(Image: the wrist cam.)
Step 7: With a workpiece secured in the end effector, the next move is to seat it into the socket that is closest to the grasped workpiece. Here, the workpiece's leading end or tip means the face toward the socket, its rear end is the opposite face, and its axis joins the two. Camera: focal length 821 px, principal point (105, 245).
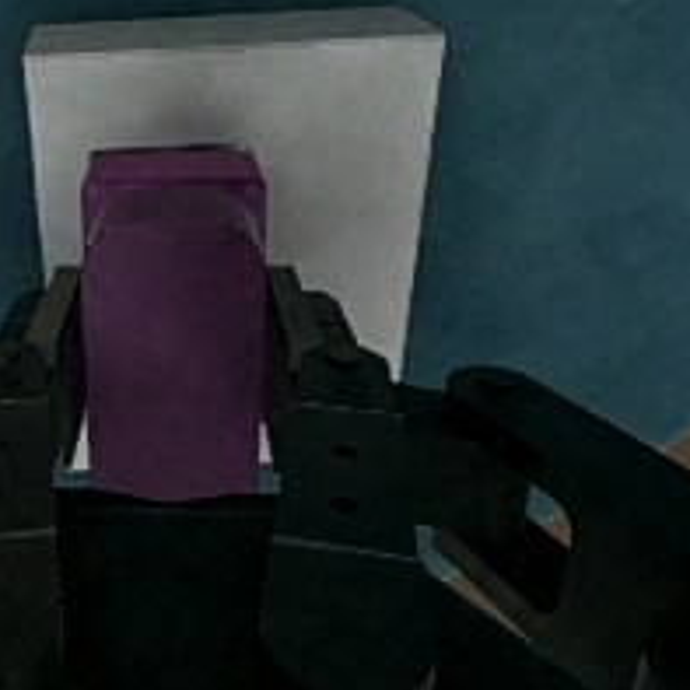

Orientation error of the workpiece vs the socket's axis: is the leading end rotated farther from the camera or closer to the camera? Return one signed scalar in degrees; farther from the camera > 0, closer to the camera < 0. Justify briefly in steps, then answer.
Leading end at (174, 304)
30 mm back along its center line: (173, 376)
If it were straight, that would be at (187, 395)
The difference has a component of 19.9 px closer to the camera
At about 4.83 px/mm, that's 19.9 / 4.83 = 4.1 mm
Its rear end leans asin(4.1 / 30) = 8° that way, so its leading end points farther from the camera
Answer: 8

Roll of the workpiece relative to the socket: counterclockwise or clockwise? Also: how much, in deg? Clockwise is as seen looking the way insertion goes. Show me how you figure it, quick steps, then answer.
Across its leading end, its midline runs from (96, 304) to (252, 304)
Matched to the socket, that would run from (96, 305) to (252, 303)
So it's rolled about 1° clockwise
Answer: Clockwise, 1°

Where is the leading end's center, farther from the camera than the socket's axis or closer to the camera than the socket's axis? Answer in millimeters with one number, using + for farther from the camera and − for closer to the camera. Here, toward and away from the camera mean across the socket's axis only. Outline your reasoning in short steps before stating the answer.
Leading end at (174, 304), socket at (172, 291)
Gap along the axis ≈ 5.2 mm
Pushed straight in, it lands at (172, 291)
Its miss has a component of 0.3 px closer to the camera
Scale that way ≈ 4.17 px/mm
Offset = 0.3 / 4.17 = 0.1 mm
Answer: -0.1
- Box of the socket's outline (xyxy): [85, 141, 255, 417]
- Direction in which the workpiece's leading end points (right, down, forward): [0.08, -0.33, 0.94]
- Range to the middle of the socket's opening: 17.1 cm
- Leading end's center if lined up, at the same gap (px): (174, 304)
